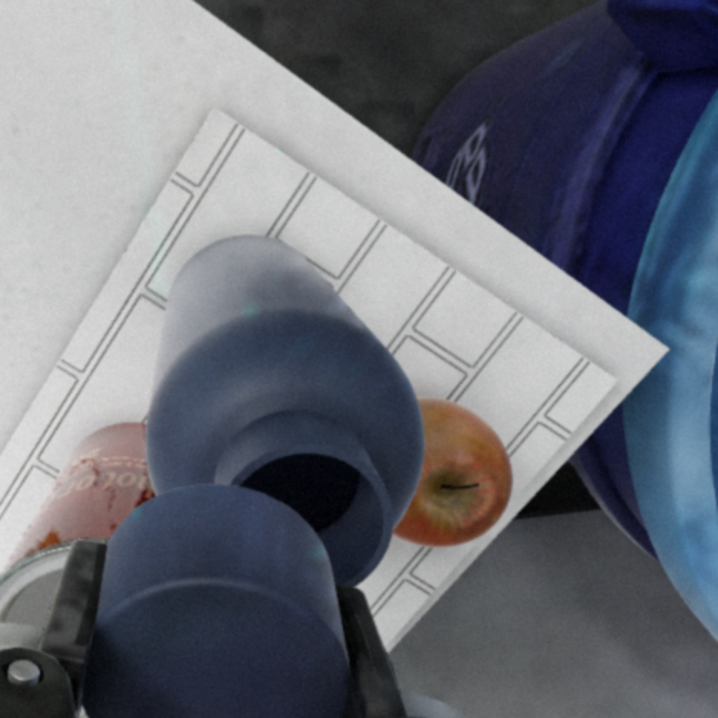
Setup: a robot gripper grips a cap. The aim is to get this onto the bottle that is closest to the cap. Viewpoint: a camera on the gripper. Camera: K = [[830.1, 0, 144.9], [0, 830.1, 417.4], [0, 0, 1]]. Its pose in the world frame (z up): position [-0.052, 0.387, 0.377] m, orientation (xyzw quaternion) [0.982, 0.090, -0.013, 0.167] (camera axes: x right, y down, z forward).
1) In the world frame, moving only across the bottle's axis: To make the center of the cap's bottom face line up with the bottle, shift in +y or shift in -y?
+y
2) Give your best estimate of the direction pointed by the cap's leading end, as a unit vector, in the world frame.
[0.02, 0.12, -0.99]
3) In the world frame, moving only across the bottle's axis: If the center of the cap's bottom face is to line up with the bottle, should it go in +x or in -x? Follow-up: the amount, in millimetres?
+x, 18.7 mm
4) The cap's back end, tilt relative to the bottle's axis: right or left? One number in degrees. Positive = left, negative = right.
+3.3
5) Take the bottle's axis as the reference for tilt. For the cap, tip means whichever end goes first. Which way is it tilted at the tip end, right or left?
right
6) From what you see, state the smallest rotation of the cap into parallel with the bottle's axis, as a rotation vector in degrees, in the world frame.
[-7, 1, 0]
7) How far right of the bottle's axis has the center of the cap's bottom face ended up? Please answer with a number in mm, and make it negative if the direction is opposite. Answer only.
-18.9
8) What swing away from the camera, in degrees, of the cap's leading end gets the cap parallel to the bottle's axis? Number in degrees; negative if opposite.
+6.1
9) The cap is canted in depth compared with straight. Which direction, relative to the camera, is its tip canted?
Toward the camera
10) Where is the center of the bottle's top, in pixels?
(304, 525)
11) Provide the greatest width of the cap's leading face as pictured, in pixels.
231 px
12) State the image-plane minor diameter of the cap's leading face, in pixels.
188 px
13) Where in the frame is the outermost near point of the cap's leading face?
(194, 482)
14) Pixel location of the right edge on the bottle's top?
(393, 513)
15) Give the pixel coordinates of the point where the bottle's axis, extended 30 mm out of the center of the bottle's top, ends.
(325, 602)
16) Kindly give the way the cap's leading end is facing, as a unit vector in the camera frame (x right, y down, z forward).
[0.09, -0.43, 0.90]
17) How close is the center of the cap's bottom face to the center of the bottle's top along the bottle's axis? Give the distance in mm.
22.7 mm
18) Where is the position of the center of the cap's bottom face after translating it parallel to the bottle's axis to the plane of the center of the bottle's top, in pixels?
(212, 526)
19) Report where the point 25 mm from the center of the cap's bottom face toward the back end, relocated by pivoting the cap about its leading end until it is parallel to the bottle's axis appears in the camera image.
(218, 663)
